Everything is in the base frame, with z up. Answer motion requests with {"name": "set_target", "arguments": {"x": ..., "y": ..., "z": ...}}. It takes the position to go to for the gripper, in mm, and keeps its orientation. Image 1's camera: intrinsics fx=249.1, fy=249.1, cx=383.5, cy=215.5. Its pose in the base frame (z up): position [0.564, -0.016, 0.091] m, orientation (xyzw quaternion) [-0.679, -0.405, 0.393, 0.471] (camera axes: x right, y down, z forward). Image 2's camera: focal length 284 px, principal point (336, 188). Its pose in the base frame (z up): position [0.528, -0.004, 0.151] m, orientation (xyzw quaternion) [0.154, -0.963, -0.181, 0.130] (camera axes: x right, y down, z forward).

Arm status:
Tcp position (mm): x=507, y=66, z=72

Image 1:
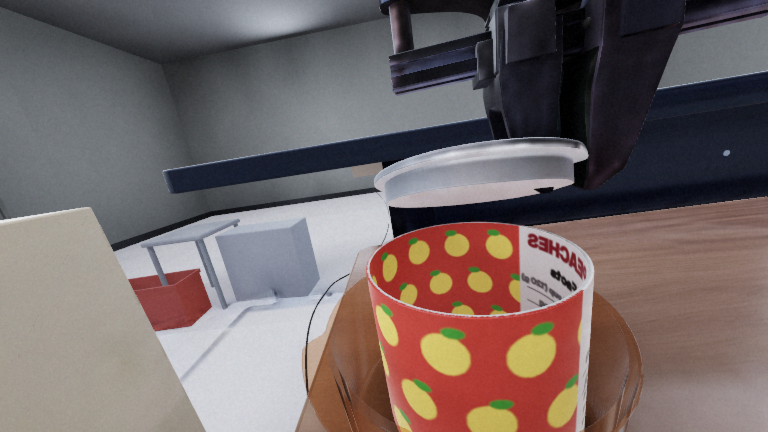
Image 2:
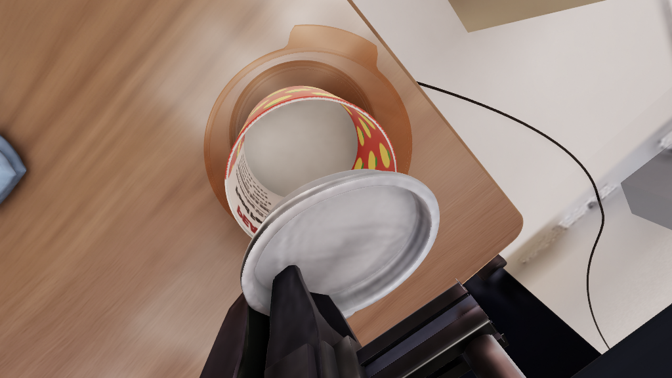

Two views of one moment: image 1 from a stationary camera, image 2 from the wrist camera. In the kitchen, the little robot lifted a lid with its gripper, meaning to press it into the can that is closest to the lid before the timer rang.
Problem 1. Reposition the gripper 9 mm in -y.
{"name": "set_target", "arguments": {"x": 507, "y": 57, "z": 72}}

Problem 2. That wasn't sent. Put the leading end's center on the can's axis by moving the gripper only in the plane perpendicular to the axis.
{"name": "set_target", "arguments": {"x": 518, "y": 54, "z": 72}}
